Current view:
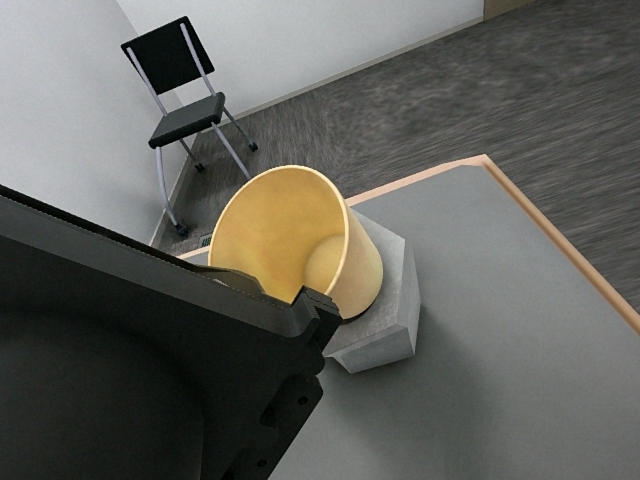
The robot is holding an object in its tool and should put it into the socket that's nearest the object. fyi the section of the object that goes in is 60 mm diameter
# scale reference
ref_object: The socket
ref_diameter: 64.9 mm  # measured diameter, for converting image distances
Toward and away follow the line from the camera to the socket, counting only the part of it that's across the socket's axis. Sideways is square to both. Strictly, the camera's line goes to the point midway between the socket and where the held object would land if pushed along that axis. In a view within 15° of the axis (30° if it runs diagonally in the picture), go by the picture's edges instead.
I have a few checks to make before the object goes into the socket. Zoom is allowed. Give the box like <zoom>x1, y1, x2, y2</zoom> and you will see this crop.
<zoom>230, 180, 430, 380</zoom>
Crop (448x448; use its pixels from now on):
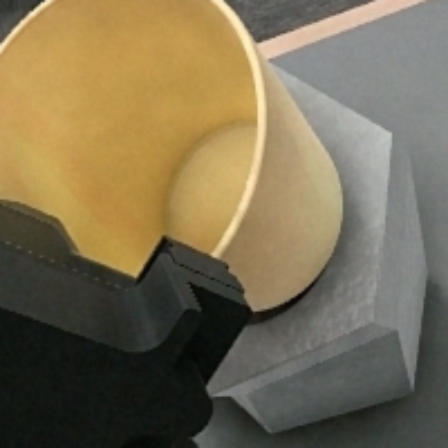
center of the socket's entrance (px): (232, 214)
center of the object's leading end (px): (248, 211)
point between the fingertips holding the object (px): (21, 237)
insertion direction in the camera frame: [0.45, 0.29, 0.85]
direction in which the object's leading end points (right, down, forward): [0.47, 0.28, 0.84]
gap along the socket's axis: 1.6 mm
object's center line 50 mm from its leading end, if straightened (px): (164, 168)
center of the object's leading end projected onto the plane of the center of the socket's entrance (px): (250, 212)
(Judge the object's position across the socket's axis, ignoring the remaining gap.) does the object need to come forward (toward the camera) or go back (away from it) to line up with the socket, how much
back, 5.1 mm
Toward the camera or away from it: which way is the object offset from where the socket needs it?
Toward
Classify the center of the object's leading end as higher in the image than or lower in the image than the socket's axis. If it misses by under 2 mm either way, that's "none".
higher
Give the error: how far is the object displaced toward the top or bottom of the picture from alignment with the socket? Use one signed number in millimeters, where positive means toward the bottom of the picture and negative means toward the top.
-3.0 mm
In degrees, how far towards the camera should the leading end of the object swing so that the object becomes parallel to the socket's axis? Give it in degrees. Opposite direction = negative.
-1.3
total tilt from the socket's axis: 1.9°
